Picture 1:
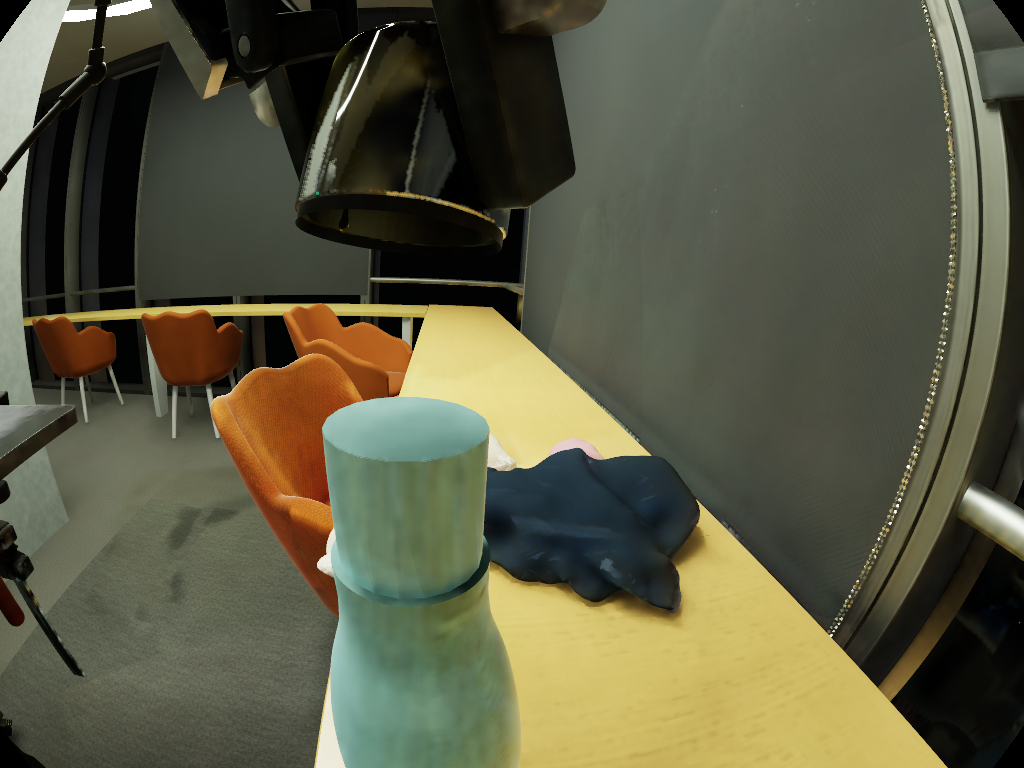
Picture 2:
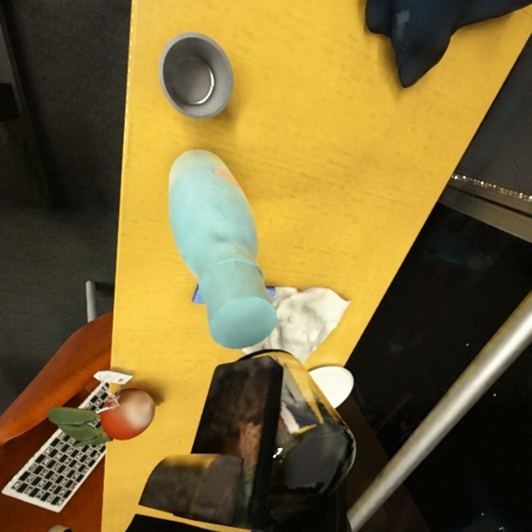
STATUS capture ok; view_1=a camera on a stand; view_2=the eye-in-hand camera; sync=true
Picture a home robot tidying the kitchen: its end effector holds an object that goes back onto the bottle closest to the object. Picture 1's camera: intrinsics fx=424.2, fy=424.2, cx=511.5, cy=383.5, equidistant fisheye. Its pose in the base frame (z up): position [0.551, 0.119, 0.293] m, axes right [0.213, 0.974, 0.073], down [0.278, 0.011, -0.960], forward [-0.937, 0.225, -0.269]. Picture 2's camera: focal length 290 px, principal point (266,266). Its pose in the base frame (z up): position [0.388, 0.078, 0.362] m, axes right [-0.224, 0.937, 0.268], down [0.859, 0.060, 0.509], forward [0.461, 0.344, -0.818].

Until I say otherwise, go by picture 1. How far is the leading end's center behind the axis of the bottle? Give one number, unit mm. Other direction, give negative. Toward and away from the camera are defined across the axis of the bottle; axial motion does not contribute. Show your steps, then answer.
Picture 1: leading end at (397,238), bottle at (406,422)
Picture 2: leading end at (257,389), bottle at (244,324)
Let g be the gap along the axis, d the offset away from picture 1's camera, and s the offset to the right in picture 1
s ≈ -2.3 mm
In picture 1 it looks 31.3 mm out along the axis: 0.93 g + 0.36 d + 0.01 s = 31.3
In picture 2 it looks 23.4 mm out along the axis: 0.7 g - 0.67 d + 0.26 s = 23.4
Solving: g = 33.9 mm, d = -0.4 mm
=> -0.4
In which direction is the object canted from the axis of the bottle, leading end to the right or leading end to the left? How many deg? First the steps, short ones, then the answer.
Leading end at (397,238)
30 mm back along its center line: (428,89)
If it were straight, that would be at (413,80)
The difference has a component of 16.3 px to the right
At about 5.45 px/mm, that's 16.3 / 5.45 = 3.0 mm
Its rear end leans asin(3.0 / 30) = 6° that way, so its leading end points to the left
=> 6 degrees left
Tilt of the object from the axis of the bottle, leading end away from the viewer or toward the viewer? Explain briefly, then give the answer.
If it were straight, the object would be seen about 93° from end-on
It's seen about 100° from end-on
Its rear end leans 100 - 93 = 7° away from the viewer, so its leading end points toward the viewer
=> Toward
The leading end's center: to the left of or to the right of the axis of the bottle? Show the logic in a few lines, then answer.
Leading end at (397,238), bottle at (406,422)
Gap along the axis ≈ 33.8 mm
Pushed straight on, it lands at (394,423)
Its miss has a component of 11.8 px to the left
Scale that way ≈ 5.22 px/mm
Offset = 11.8 / 5.22 = 2.3 mm
=> Left
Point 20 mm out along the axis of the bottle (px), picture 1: (407,317)
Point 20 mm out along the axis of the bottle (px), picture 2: (254,358)
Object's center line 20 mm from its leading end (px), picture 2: (280,438)
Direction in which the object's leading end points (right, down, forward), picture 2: [-0.38, -0.41, 0.83]
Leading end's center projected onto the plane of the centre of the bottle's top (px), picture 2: (239,326)
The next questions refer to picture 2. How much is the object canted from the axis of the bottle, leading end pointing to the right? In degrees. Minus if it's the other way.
-8
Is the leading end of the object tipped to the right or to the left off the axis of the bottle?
Left
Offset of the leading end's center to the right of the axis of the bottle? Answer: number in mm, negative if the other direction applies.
-2.4
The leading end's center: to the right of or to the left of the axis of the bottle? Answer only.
Left
